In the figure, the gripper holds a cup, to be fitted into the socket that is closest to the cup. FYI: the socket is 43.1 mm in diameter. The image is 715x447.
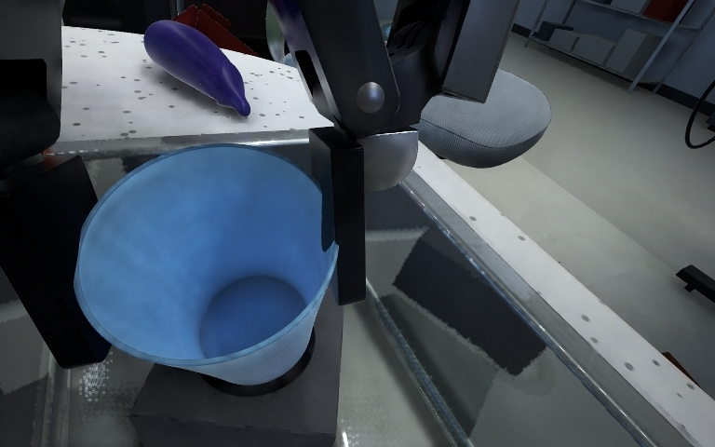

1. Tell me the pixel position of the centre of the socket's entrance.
[256, 337]
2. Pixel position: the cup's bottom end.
[256, 326]
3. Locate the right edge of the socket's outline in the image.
[315, 333]
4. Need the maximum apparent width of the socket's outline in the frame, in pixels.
125
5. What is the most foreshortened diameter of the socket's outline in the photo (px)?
104
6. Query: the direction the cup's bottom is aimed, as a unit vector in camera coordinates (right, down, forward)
[-0.12, 0.51, 0.85]
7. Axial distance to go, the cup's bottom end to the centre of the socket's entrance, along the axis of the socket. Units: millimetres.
7.0 mm
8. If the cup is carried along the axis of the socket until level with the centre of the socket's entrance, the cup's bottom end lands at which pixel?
[256, 337]
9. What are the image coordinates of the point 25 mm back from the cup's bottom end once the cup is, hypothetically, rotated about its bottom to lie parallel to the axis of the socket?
[257, 280]
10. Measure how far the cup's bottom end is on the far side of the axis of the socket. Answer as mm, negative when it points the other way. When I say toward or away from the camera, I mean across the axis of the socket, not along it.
0.0
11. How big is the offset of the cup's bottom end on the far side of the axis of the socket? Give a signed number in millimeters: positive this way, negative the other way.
0.0
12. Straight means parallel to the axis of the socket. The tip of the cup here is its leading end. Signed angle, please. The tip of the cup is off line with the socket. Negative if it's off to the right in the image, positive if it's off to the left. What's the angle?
-7°
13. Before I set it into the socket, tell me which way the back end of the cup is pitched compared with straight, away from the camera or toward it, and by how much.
Toward the camera by 18°
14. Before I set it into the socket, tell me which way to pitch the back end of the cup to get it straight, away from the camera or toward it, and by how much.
Away from the camera by 18°
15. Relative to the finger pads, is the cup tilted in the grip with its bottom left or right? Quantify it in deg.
1 degree right
